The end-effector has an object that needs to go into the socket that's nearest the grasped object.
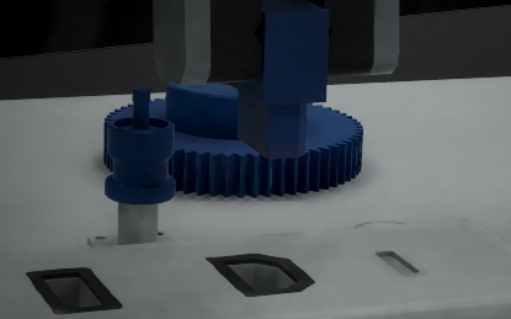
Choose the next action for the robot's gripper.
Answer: Shift the object 0.0010 m left and 0.0033 m farther from the camera. Then slide it straight in.
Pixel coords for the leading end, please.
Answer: (272, 147)
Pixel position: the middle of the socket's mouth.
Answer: (263, 273)
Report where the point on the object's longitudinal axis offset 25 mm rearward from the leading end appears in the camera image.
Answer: (276, 11)
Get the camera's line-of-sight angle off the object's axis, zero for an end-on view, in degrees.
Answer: 76°
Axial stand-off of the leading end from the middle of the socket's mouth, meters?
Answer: 0.0254 m
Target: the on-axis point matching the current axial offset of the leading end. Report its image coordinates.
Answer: (267, 142)
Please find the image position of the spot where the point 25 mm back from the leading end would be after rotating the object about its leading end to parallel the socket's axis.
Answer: (276, 11)
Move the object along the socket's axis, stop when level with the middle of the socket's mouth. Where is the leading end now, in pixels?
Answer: (268, 279)
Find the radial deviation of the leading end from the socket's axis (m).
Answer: 0.0035 m
